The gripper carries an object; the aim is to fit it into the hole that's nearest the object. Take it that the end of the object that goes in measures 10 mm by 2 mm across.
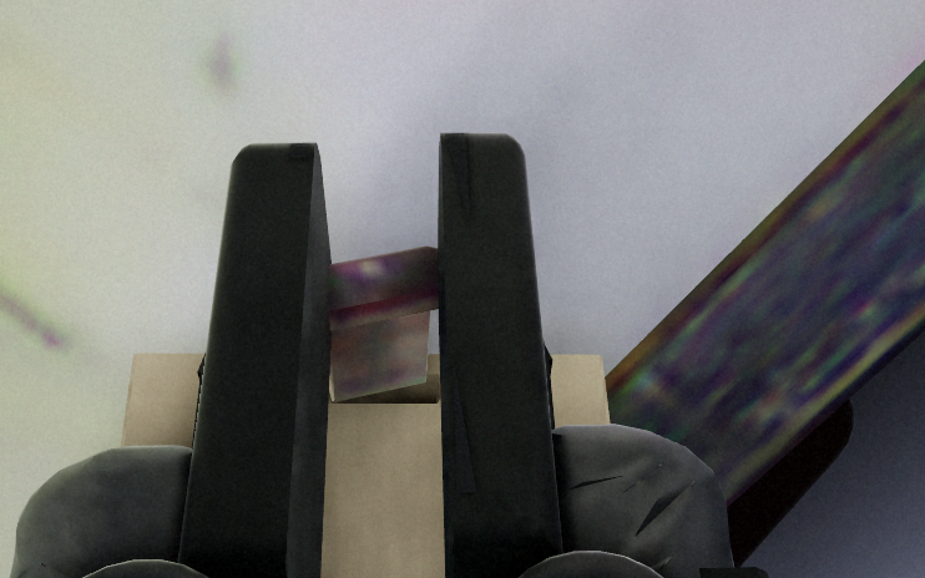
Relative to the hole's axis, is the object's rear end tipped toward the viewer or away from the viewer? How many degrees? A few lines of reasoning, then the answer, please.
If it were straight, the object would be seen about 28° from end-on
It's seen about 31° from end-on
Its rear end leans 31 - 28 = 3° away from the viewer, so its leading end points toward the viewer
=> 3° away
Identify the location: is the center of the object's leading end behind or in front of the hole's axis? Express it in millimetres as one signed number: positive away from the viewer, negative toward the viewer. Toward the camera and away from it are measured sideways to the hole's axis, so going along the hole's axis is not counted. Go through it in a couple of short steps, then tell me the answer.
Leading end at [378, 385], hole at [384, 388]
Gap along the axis ≈ 1.0 mm
Pushed straight in, it lands at [378, 390]
Its miss has a component of 1.5 px toward the viewer
Scale that way ≈ 8.48 px/mm
Offset = 1.5 / 8.48 = 0.2 mm
=> -0.2
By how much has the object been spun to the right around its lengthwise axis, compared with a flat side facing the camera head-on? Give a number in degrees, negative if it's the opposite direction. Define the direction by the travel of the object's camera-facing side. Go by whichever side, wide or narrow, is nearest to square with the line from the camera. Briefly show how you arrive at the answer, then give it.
Across its leading end, its midline runs from [330, 396] to [424, 375]
Square to the camera, that would run from [329, 386] to [426, 385]
So it's rolled about 13° to the right
=> 13
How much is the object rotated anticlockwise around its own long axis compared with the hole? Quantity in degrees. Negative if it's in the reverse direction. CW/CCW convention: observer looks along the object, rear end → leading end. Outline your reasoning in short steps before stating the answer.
Across its leading end, its midline runs from [330, 396] to [424, 375]
Matched to the hole, that would run from [329, 386] to [426, 385]
So it's rolled about 14° anticlockwise
=> 14
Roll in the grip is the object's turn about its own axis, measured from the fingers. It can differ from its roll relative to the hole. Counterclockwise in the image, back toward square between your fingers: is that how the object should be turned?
No
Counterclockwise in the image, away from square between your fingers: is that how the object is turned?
Yes
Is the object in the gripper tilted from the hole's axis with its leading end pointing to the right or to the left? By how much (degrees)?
1° right
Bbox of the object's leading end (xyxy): [328, 367, 427, 404]
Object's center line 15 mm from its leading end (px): [377, 303]
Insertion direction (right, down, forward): [-0.06, 0.55, 0.83]
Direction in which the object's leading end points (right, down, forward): [-0.05, 0.58, 0.81]
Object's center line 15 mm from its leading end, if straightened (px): [379, 308]
